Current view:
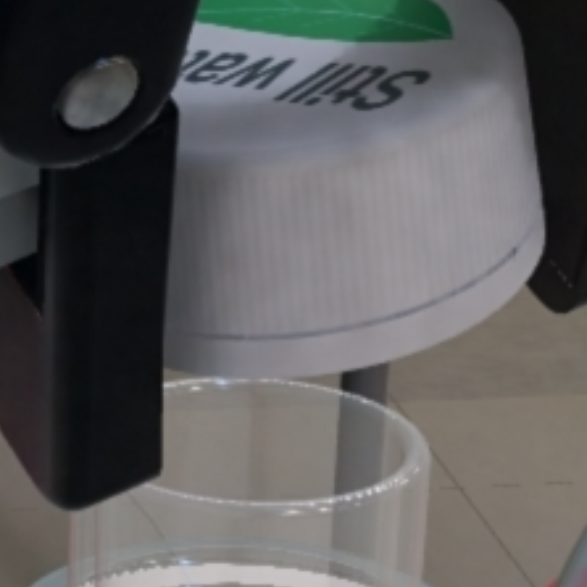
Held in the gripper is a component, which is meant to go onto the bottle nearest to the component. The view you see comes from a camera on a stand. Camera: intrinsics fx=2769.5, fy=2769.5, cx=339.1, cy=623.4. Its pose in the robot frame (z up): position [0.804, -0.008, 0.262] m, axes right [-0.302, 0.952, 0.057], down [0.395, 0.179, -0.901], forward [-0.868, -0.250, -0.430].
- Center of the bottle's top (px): (251, 437)
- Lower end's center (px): (306, 256)
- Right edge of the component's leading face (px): (544, 233)
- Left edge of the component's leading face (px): (70, 279)
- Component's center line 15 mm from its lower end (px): (279, 54)
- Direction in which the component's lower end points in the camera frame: [0.11, 0.81, 0.58]
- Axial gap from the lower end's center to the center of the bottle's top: 13 mm
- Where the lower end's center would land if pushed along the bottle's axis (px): (296, 433)
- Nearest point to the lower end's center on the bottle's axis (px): (259, 260)
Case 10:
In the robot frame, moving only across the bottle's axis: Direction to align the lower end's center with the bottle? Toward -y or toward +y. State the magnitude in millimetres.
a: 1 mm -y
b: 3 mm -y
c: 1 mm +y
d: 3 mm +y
b
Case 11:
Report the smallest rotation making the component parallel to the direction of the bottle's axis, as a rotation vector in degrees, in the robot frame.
[-6, -13, 0]
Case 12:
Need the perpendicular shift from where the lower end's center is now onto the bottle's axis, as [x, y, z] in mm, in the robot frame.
[2.2, -2.7, 0.0]
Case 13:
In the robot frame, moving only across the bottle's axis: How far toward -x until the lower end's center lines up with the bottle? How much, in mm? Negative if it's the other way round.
-2
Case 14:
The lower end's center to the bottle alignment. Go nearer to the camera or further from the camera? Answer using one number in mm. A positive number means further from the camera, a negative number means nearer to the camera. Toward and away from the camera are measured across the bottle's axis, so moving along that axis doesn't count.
-1
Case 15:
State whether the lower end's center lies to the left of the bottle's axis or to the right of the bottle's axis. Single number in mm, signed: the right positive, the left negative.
3
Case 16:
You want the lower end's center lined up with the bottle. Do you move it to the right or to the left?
Left
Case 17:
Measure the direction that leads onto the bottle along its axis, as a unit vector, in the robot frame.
[0.00, 0.00, -1.00]
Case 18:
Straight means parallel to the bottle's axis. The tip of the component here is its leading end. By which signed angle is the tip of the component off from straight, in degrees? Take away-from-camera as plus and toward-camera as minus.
+10°
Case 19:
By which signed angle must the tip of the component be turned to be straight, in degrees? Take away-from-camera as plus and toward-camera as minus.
-10°
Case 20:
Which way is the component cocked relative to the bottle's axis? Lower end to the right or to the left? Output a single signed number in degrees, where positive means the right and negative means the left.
10
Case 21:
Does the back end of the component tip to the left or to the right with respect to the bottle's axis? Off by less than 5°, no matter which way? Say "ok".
Left
